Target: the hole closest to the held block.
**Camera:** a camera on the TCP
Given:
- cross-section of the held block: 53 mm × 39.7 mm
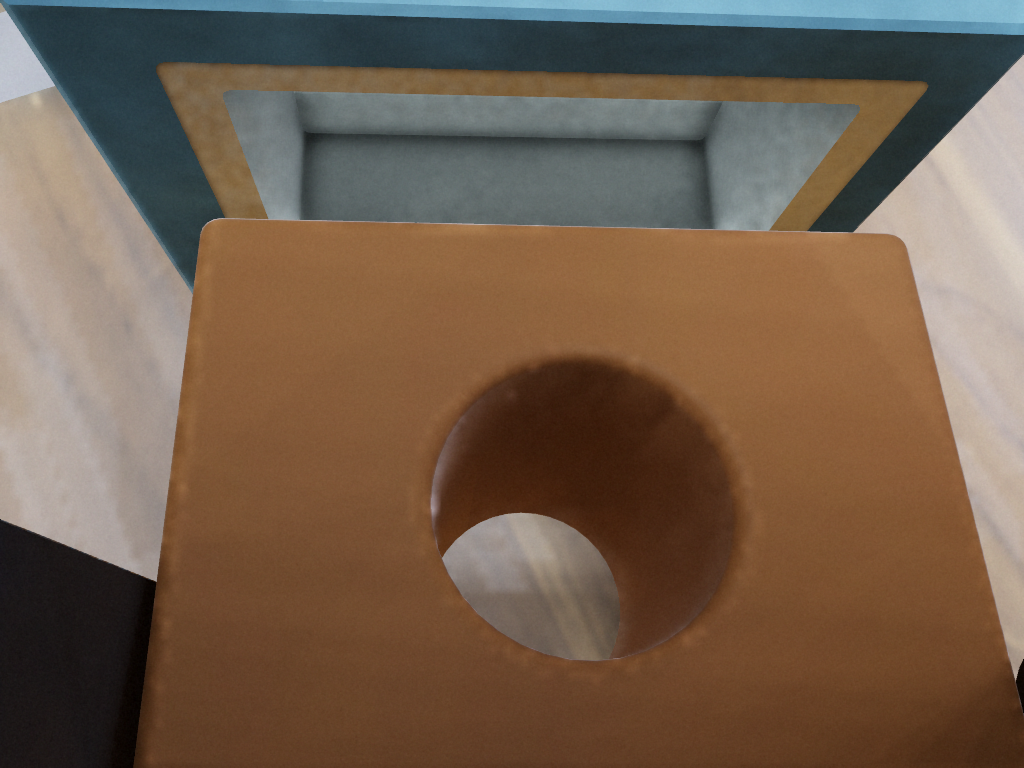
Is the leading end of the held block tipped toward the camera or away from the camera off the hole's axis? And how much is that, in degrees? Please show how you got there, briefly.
If it were straight, the held block would be seen about 70° from end-on
It's seen about 63° from end-on
Its back end leans 70 - 63 = 7° toward the camera, so its leading end points away from the camera
=> Away, 7°
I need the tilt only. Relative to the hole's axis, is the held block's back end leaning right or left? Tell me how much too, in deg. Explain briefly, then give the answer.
Leading end at [536, 341]
30 mm back along its center line: [553, 674]
If it were straight, that would be at [549, 676]
The difference has a component of 3.5 px right
At about 12.14 px/mm, that's 3.5 / 12.14 = 0.3 mm
Its back end leans asin(0.3 / 30) = 1° that way, so its leading end points left
=> Right, 1°
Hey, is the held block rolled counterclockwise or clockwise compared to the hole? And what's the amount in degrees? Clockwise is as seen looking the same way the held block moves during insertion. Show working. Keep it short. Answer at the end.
Across its leading end, its midline runs from [248, 338] to [807, 344]
Matched to the hole, that would run from [249, 340] to [809, 342]
So it's rolled about 1° clockwise
=> Clockwise, 1°
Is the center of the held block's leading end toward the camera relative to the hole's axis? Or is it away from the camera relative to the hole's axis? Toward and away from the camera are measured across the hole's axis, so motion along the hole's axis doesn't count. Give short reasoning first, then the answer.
Leading end at [536, 341], hole at [528, 216]
Gap along the axis ≈ 19.4 mm
Pushed straight in, it lands at [529, 159]
Its miss has a component of 56.2 px toward the camera
Scale that way ≈ 4.7 px/mm
Offset = 56.2 / 4.7 = 12.0 mm
=> Toward
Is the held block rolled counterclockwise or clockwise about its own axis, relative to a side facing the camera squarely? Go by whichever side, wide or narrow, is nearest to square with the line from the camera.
Clockwise
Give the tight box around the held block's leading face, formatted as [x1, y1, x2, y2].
[199, 211, 908, 419]
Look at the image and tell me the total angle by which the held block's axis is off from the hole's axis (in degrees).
7°
